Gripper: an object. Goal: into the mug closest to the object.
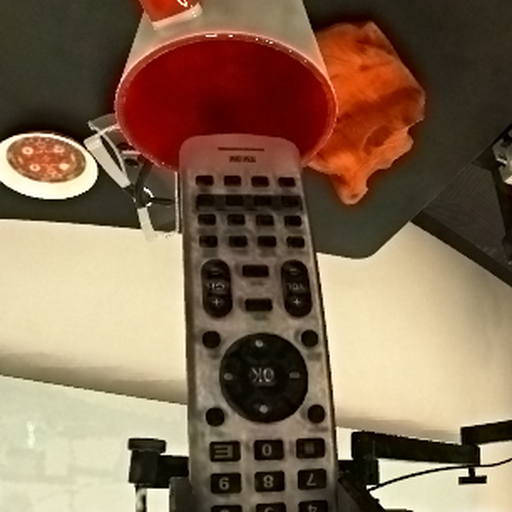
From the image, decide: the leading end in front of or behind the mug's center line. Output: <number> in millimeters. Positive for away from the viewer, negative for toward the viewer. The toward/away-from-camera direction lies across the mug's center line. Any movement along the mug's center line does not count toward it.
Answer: +8.6
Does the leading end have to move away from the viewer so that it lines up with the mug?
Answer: No
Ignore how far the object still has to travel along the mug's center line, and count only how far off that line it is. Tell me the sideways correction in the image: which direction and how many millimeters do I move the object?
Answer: Left, 4.1 mm
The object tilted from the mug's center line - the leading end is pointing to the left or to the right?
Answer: Left
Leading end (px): [236, 142]
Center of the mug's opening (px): [226, 119]
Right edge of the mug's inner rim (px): [329, 123]
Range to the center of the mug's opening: 21.2 cm
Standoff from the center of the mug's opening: 5.6 mm
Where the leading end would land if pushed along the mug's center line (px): [236, 132]
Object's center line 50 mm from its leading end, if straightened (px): [236, 246]
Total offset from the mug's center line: 9.5 mm
